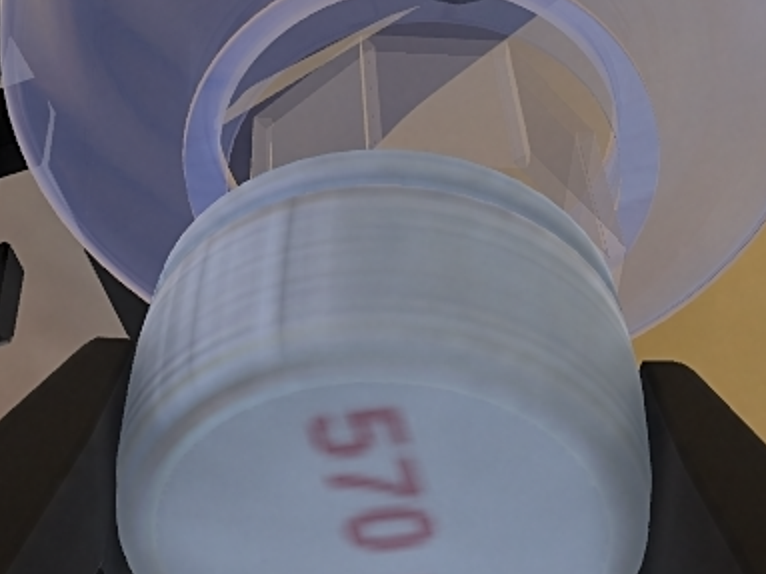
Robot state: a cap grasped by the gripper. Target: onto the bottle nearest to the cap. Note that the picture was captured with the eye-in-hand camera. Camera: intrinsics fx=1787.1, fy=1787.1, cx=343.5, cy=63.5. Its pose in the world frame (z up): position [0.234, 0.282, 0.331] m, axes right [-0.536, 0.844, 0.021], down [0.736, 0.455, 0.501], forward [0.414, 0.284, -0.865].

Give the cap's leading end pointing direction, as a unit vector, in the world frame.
[-0.11, 0.00, -0.99]
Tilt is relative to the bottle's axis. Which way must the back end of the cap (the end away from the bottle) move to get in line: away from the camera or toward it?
Toward it
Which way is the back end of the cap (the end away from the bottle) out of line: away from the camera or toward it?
Away from the camera
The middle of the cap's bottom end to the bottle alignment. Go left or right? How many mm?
Right, 3 mm
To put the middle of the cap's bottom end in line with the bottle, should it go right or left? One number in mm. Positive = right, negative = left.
3
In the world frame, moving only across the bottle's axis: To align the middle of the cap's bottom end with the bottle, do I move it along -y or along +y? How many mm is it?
+y, 3 mm
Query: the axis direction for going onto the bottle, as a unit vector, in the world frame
[0.00, 0.00, -1.00]
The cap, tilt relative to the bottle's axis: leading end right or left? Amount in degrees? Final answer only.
Right, 3.7°
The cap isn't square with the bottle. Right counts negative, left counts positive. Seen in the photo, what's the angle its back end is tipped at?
3.7°
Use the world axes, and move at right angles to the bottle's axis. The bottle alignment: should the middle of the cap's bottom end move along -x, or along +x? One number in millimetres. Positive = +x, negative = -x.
-2
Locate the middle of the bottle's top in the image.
(432, 303)
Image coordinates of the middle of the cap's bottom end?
(386, 328)
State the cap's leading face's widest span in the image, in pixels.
469 px
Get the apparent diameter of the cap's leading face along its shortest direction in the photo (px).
342 px
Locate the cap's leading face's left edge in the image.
(154, 336)
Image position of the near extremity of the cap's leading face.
(367, 143)
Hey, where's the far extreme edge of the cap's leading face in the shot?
(402, 487)
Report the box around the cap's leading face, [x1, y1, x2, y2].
[153, 143, 622, 487]
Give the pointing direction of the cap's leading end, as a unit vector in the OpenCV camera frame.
[0.04, -0.58, 0.82]
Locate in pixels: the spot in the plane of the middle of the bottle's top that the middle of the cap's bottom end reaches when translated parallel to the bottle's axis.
(384, 305)
